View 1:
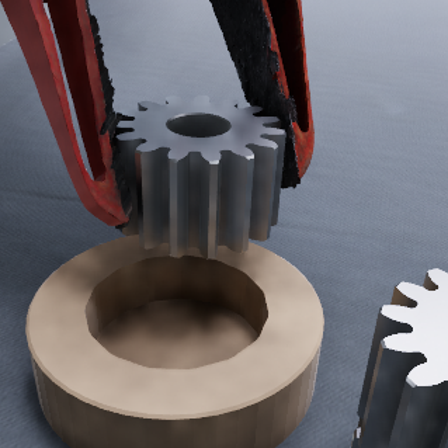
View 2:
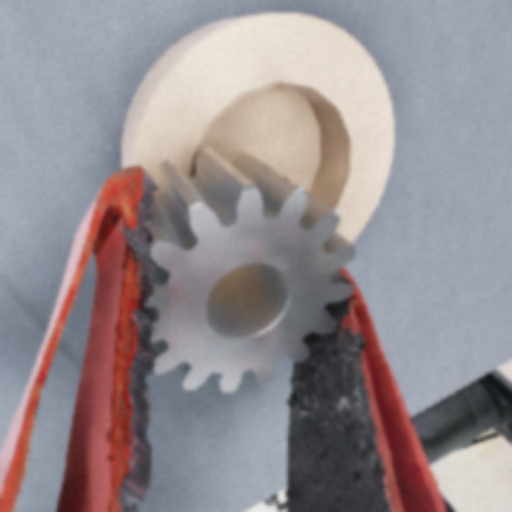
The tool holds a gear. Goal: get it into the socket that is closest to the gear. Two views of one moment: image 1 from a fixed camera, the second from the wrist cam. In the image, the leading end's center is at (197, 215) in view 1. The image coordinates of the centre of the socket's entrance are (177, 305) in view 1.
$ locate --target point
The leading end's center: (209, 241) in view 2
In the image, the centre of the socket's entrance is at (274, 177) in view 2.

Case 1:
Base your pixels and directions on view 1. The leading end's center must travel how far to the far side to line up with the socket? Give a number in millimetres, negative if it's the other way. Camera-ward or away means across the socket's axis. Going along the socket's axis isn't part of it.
-23
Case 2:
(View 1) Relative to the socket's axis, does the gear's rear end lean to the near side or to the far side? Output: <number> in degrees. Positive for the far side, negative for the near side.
1
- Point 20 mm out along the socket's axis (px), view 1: (176, 237)
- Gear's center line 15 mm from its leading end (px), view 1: (198, 163)
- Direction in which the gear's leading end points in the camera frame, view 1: [-0.05, 0.82, 0.57]
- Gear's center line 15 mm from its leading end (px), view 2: (230, 274)
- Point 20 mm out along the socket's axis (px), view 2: (314, 204)
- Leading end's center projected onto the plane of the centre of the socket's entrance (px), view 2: (194, 220)
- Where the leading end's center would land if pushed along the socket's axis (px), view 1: (197, 254)
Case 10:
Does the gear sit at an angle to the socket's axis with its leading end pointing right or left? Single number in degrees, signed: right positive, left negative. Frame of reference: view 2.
1
